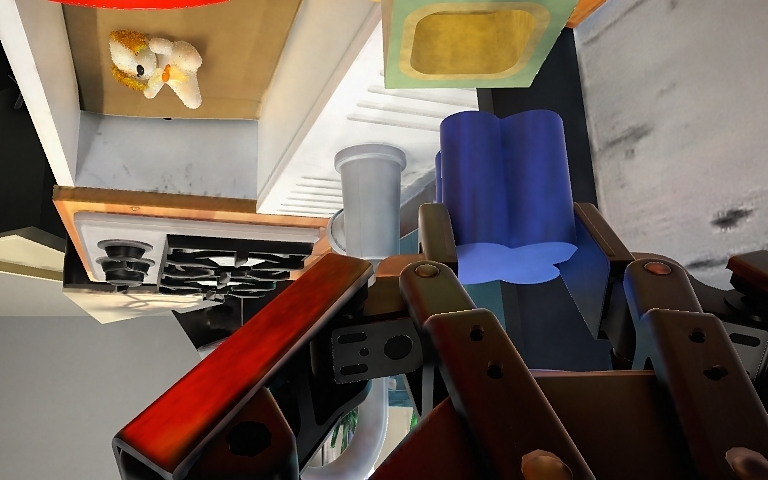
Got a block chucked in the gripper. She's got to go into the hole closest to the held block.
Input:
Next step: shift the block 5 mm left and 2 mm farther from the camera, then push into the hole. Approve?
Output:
No. Tilt the block's back end 8° farther from the camera, pivoting on its leading end. Twist it 3° clockwise, as seen from its back end. Then make that move, and guide it straight in.
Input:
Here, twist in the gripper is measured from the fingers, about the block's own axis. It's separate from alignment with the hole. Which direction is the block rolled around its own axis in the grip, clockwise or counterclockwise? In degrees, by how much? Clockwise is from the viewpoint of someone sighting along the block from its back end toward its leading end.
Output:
clockwise, 1°
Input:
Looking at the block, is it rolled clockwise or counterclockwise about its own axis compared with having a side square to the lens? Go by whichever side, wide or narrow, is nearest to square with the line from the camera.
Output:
clockwise
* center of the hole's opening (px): [469, 45]
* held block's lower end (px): [495, 142]
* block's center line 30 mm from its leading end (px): [502, 234]
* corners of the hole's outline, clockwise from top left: [418, 10], [543, 9], [511, 73], [407, 74]
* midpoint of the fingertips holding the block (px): [502, 231]
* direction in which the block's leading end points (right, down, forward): [0.00, -0.93, 0.37]
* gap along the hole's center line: 35 mm
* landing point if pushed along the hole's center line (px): [486, 39]
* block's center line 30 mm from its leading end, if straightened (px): [503, 238]
